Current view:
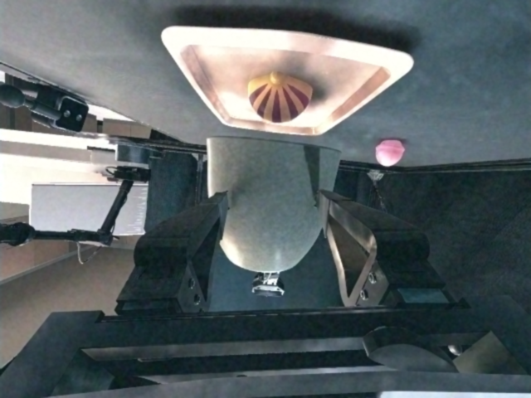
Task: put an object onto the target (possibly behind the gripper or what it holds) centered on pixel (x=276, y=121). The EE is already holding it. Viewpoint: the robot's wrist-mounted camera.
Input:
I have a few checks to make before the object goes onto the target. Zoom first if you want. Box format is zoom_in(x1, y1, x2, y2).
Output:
zoom_in(180, 20, 370, 210)
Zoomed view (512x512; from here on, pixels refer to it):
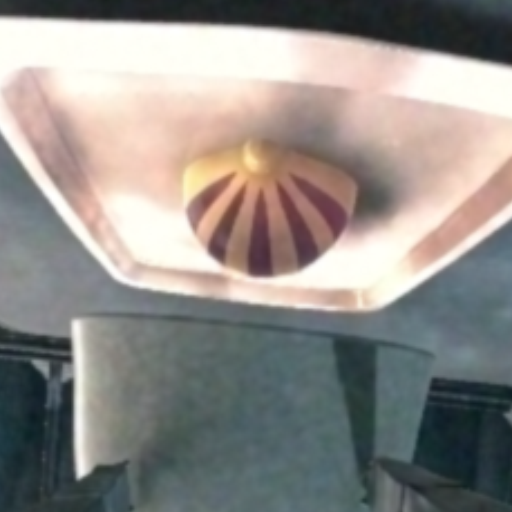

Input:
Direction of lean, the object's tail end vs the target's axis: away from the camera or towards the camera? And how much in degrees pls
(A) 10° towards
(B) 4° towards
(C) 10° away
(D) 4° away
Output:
D

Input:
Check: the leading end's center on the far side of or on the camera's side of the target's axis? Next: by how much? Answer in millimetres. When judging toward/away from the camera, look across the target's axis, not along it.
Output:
Unclear from this view: probably between 2.0 mm to the far side and 14.0 mm to the far side. A closer look or another angle would help.
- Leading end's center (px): (252,339)
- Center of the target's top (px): (258,273)
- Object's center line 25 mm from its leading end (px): (245,410)
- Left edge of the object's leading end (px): (79,322)
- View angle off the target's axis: 75°
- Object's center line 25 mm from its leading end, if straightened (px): (245,410)
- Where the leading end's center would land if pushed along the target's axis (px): (259,279)
